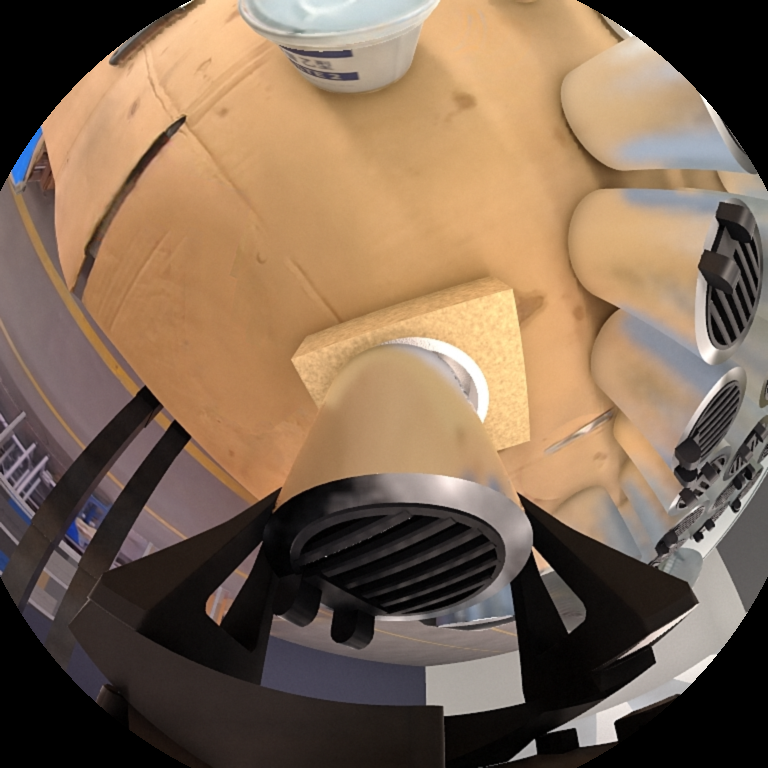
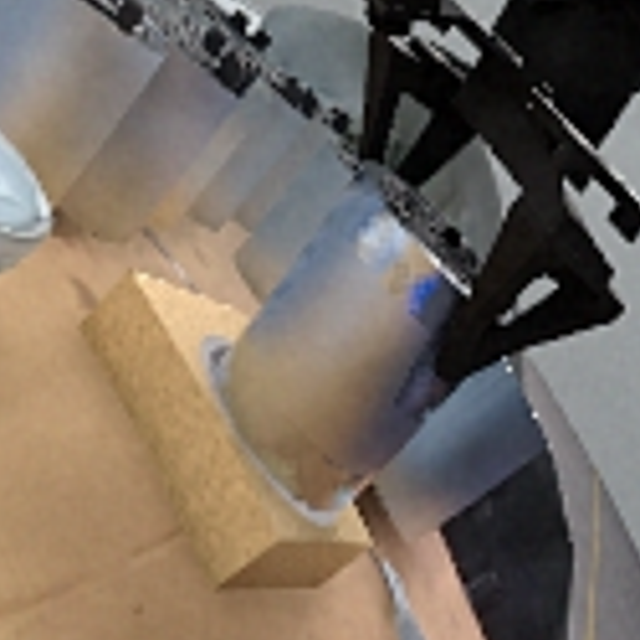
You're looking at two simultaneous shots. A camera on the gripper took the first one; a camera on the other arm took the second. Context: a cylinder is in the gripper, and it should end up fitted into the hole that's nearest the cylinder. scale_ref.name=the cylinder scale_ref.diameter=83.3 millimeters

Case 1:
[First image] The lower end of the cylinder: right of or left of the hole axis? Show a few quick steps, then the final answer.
Leading end at x=396, y=410, hole at x=412, y=410
Gap along the axis ≈ 7.2 mm
Pushed straight in, it lands at x=396, y=404
Its miss has a component of 15.8 px left
Scale that way ≈ 1.6 px/mm
Offset = 15.8 / 1.6 = 9.9 mm
Answer: Left
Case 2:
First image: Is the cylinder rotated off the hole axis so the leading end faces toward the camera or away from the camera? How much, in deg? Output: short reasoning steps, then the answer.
Leading end at x=396, y=410
50 mm back along its center line: x=397, y=462
If it were straight, that would be at x=397, y=473
The difference has a component of 10.9 px toward the camera
At about 1.45 px/mm, that's 10.9 / 1.45 = 7.5 mm
Its tail end leans asin(7.5 / 50) = 9° that way, so its leading end points away from the camera
Answer: Away, 9°
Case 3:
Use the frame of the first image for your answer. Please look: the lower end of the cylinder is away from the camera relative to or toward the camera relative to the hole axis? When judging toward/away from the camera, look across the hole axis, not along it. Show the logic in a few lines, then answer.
The first image: leading end at x=396, y=410, hole at x=412, y=410
The second image: leading end at x=286, y=429, hole at x=273, y=426
Let g be the gap along the axis, d the offset away from the first image's camera, and s the offset to the right in the first image
s ≈ -9.9 mm
In the first image it looks -0.5 mm out along the axis: 0.59 g + 0.8 d + 0.04 s = -0.5
In the second image it looks 3.8 mm out along the axis: 0.95 g + 0.25 d + 0.17 s = 3.8
Solving: g = 7.2 mm, d = -5.4 mm
Answer: Toward
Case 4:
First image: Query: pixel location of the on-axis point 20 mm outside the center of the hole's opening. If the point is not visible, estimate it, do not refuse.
x=414, y=430
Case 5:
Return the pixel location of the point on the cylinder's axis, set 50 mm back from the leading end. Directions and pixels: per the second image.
x=357, y=347
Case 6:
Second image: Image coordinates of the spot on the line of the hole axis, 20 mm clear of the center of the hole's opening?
x=304, y=397
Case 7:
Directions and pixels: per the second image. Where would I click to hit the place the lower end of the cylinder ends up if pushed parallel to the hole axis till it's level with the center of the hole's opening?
x=274, y=440
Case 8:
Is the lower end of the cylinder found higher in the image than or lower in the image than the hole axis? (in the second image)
Lower
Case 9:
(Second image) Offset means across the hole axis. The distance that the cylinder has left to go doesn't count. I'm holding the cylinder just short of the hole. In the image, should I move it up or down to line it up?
up
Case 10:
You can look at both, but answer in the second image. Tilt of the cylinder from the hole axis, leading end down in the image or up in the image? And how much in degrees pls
Down, 5°
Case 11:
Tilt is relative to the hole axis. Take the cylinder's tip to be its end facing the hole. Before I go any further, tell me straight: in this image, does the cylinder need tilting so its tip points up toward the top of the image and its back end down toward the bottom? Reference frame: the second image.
Yes
